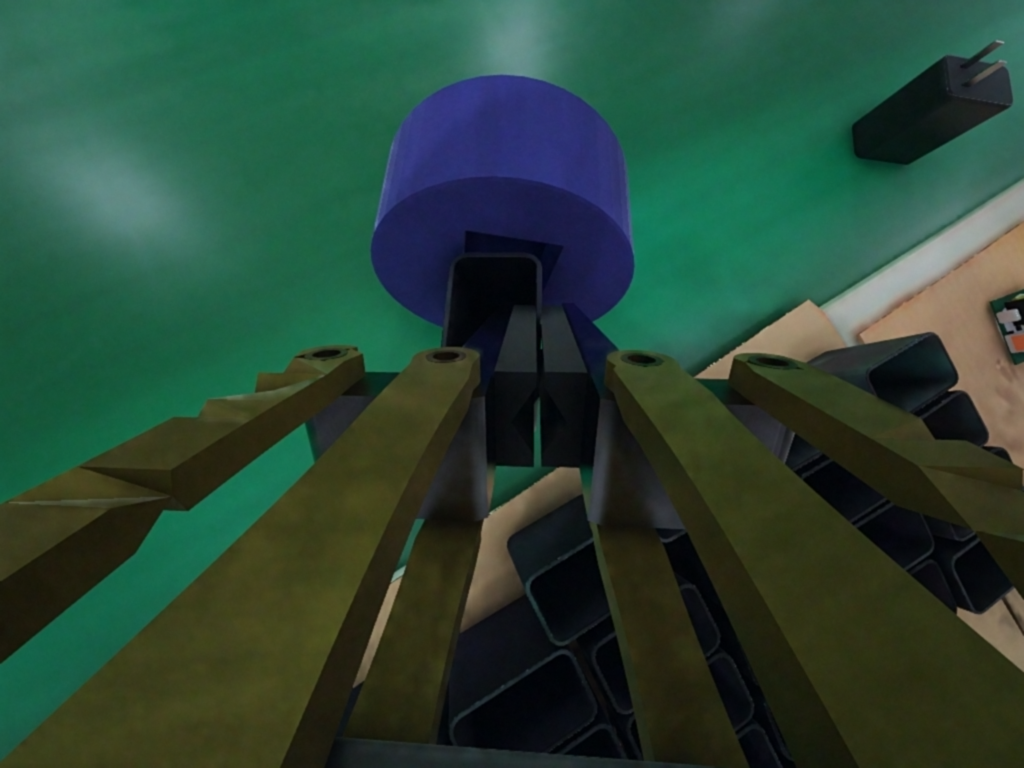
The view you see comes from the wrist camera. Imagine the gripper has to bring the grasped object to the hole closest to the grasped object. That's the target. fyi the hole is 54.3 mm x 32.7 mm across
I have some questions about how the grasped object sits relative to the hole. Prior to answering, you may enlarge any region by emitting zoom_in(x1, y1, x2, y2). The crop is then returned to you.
zoom_in(430, 140, 640, 350)
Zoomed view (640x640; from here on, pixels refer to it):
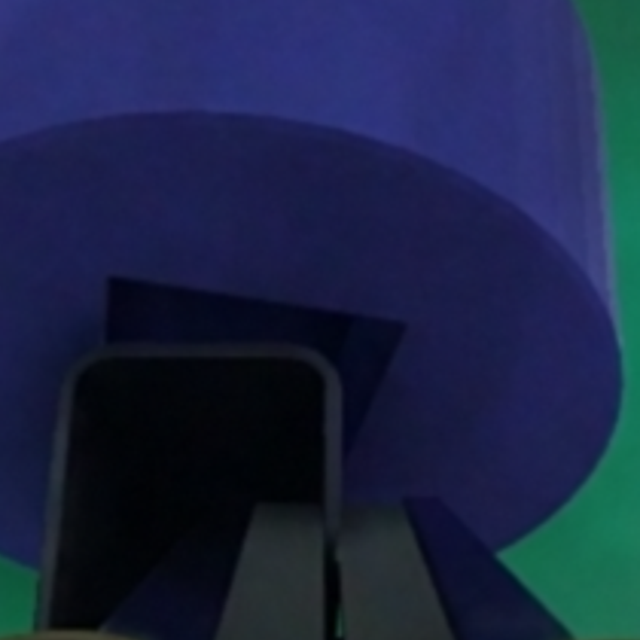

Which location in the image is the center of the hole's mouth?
(222, 444)

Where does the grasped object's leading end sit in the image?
(218, 471)

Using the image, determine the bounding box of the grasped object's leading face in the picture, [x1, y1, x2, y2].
[82, 340, 322, 565]

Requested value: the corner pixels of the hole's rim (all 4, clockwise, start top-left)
(105, 274), (408, 322), (301, 558), (87, 532)

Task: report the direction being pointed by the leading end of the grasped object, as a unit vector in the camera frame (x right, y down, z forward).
[0.04, -0.95, 0.31]

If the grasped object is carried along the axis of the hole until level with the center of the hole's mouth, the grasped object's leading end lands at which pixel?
(219, 458)

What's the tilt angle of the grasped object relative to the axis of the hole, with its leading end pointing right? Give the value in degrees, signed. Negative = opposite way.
-0.3

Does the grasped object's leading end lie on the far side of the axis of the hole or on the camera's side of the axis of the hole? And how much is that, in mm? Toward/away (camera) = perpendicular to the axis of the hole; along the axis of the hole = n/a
far side, 3.2 mm

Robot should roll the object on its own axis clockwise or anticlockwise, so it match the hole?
clockwise

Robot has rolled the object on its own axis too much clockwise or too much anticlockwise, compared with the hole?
anticlockwise

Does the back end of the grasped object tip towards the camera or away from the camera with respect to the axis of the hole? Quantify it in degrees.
away, 1.0°
